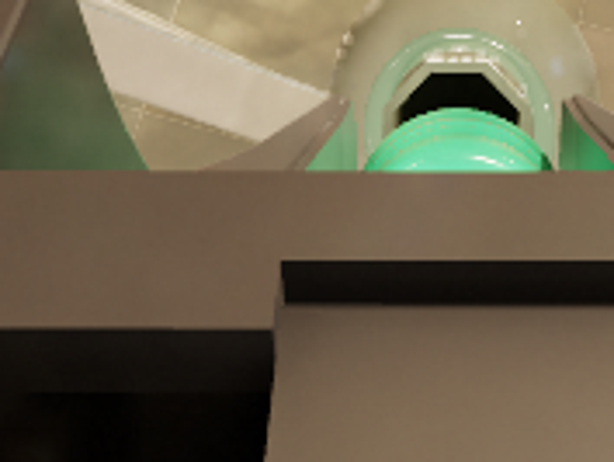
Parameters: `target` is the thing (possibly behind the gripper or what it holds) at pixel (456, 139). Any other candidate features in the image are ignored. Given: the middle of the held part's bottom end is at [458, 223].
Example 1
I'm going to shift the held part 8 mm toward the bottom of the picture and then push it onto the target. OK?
No. That move goes the wrong way. Swing the held part's tail end 8° toward the top of the picture, pivoting on its leading end. Shift the held part 8 mm toward the top of the picture. Then guide it straight on.

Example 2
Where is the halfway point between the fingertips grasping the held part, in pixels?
[450, 126]

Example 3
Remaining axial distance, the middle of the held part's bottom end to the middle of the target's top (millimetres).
Unclear from nearly end-on: probably 0 to 18 mm. A side view would help.

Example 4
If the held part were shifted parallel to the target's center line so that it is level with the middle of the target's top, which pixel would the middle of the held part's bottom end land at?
[460, 210]
